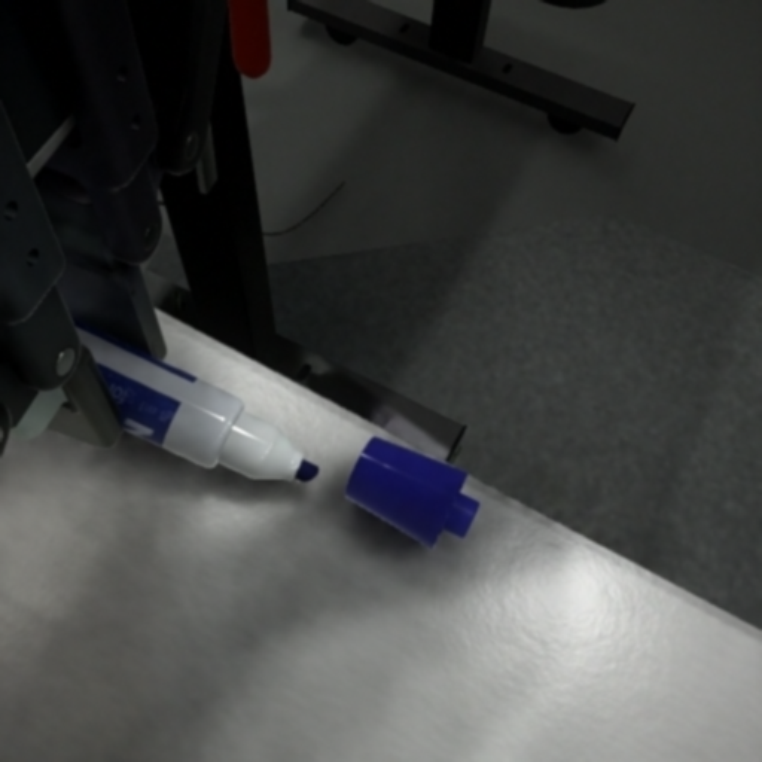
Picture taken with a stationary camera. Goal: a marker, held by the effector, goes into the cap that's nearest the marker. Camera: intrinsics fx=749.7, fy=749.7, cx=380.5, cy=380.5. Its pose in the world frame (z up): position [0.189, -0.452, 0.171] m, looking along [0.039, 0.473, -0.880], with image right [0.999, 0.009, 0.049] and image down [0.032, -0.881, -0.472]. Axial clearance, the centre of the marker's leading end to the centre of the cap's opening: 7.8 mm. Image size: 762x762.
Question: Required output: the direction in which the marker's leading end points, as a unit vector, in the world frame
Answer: [0.91, -0.33, -0.26]
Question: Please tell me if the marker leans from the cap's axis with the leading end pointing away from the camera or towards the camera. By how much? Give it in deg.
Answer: Away, 16°
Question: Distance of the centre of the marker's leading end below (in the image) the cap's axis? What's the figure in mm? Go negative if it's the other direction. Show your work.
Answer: Leading end at [317, 474], cap at [360, 466]
Gap along the axis ≈ 7.8 mm
Pushed straight in, it lands at [347, 489]
Its miss has a component of 26.5 px down in the image
Scale that way ≈ 4.41 px/mm
Offset = 26.5 / 4.41 = 6.0 mm
=> +6.0
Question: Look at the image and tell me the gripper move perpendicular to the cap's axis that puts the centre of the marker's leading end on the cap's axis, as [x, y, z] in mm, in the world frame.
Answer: [2.7, 5.5, 0.6]
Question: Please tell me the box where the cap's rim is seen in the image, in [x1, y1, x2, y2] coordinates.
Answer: [346, 439, 373, 492]
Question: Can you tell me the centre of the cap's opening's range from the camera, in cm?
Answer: 17.4 cm
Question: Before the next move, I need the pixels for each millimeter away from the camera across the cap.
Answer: 0.7
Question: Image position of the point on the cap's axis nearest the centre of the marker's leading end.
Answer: [330, 451]
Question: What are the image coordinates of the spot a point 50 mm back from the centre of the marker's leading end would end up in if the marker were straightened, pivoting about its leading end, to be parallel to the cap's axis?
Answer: [134, 383]
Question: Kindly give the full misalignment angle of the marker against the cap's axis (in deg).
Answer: 16°
